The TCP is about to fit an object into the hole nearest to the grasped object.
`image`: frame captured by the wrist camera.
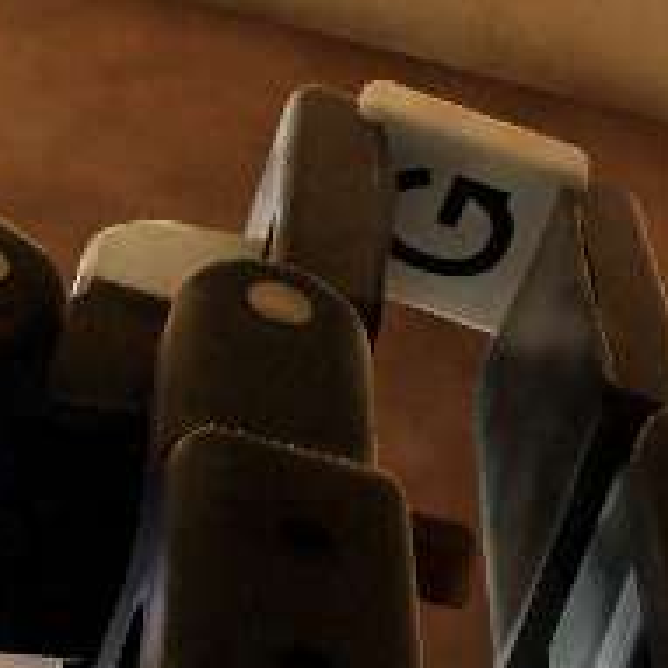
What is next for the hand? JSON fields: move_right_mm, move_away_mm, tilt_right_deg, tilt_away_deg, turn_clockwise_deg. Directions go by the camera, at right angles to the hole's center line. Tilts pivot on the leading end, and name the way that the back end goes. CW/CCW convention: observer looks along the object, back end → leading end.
{"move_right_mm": 1.7, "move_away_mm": -5.6, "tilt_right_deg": -5, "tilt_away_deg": -6, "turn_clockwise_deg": -1}
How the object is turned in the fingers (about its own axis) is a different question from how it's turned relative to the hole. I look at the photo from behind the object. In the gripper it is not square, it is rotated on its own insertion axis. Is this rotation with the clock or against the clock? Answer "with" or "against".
with
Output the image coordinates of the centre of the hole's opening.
(346, 536)
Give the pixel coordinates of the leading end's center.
(406, 290)
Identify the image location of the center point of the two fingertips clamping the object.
(426, 243)
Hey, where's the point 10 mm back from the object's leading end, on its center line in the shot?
(444, 204)
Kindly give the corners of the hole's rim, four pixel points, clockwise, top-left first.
(227, 462), (479, 528), (469, 612), (208, 544)
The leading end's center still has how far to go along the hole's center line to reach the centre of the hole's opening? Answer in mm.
25 mm
